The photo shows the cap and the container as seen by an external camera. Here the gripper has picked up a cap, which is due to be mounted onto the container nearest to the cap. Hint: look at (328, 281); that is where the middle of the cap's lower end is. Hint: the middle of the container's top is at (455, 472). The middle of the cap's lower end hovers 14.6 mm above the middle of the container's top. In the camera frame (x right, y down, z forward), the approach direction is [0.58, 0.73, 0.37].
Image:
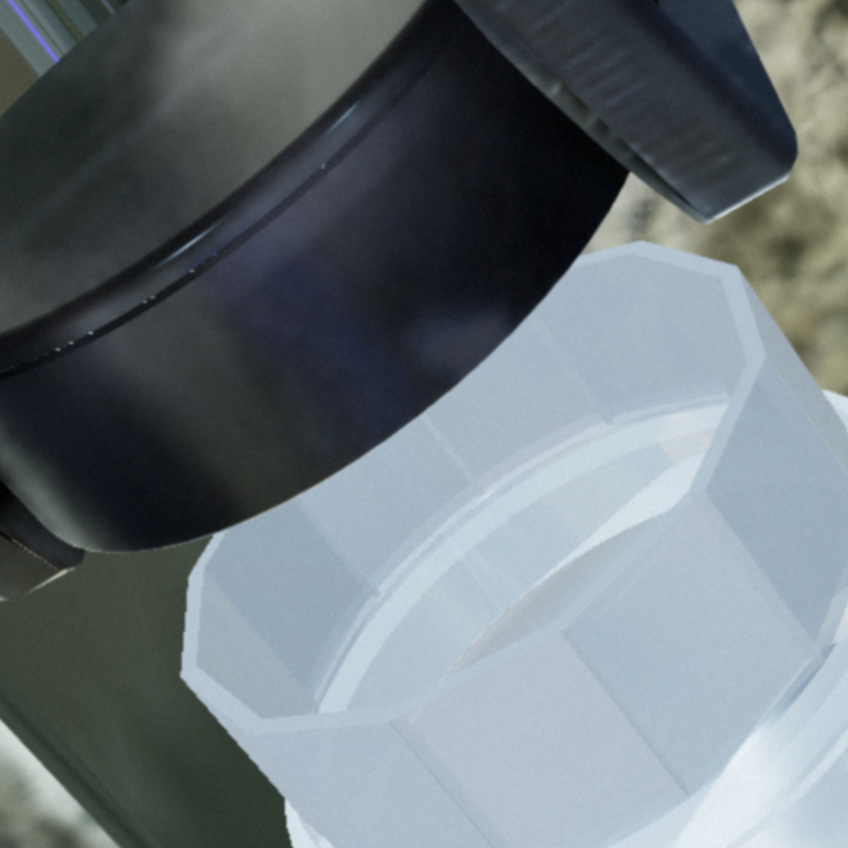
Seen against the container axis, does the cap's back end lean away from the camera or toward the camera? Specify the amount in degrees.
away, 1°
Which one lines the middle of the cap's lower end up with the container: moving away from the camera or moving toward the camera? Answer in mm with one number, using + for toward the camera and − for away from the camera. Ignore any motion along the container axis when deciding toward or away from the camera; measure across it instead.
8
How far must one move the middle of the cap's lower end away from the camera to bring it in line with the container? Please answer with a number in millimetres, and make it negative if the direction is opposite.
-8
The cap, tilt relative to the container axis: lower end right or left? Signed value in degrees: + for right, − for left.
1
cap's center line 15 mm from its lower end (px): (204, 127)
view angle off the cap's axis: 68°
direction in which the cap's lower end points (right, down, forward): [0.60, 0.72, 0.35]
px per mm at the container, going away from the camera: 6.6
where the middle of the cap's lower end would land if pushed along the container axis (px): (438, 423)
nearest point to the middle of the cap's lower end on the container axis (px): (341, 326)
